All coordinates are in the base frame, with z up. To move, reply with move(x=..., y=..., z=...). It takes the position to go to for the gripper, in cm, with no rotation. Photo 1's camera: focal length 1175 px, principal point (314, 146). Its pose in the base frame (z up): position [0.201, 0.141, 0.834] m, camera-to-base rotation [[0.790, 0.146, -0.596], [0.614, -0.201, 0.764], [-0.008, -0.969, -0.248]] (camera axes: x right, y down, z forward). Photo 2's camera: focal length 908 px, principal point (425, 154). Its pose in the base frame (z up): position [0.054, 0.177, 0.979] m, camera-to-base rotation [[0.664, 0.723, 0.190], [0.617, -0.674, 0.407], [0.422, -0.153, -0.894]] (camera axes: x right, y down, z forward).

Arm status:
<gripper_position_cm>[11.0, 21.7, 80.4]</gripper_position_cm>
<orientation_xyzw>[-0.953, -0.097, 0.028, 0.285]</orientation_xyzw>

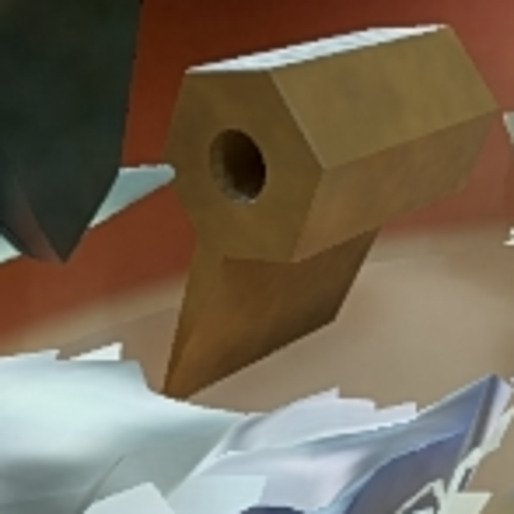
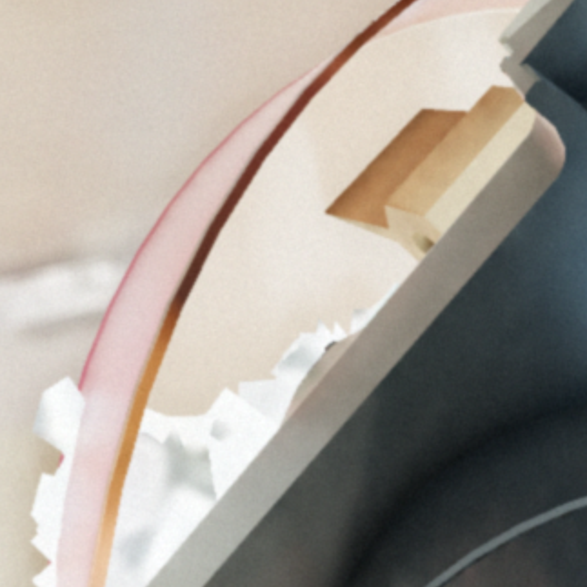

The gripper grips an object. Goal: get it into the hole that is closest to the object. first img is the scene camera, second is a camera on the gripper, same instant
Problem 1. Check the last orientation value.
[-0.953, -0.097, 0.028, 0.285]
